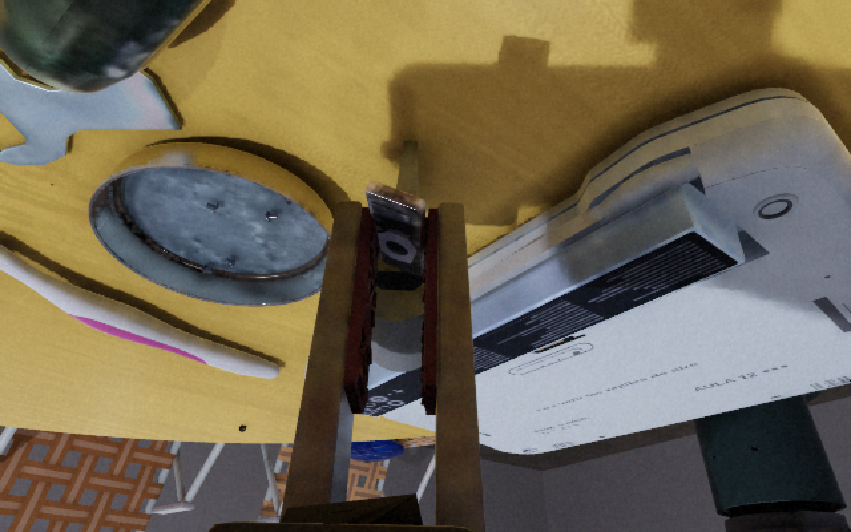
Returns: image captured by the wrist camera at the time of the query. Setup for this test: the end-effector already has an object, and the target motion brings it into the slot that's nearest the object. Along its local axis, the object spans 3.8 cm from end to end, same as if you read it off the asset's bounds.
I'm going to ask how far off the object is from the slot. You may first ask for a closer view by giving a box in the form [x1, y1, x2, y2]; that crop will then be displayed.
[320, 90, 530, 300]
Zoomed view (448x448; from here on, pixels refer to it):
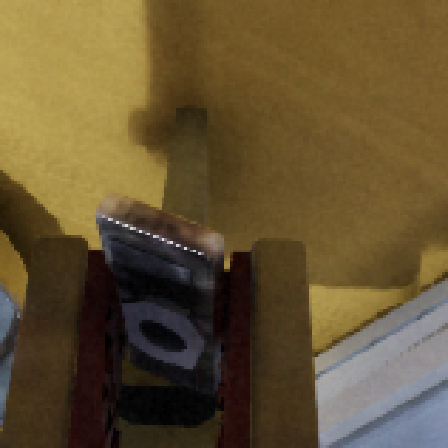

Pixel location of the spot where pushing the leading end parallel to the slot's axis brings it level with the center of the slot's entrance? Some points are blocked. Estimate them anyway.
(178, 406)

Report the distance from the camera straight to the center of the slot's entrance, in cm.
14.1 cm

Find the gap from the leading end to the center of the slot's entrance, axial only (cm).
0.75

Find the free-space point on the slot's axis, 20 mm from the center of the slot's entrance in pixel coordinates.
(158, 310)

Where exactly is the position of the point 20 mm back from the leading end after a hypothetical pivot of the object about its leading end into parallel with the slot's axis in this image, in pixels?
(171, 268)

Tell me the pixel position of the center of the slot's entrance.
(165, 405)

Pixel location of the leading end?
(176, 373)

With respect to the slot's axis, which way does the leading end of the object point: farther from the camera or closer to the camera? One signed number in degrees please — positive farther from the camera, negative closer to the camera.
12.8

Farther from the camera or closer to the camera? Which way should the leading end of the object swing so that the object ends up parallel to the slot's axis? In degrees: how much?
12.8° closer

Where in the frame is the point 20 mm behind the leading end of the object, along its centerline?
(169, 304)
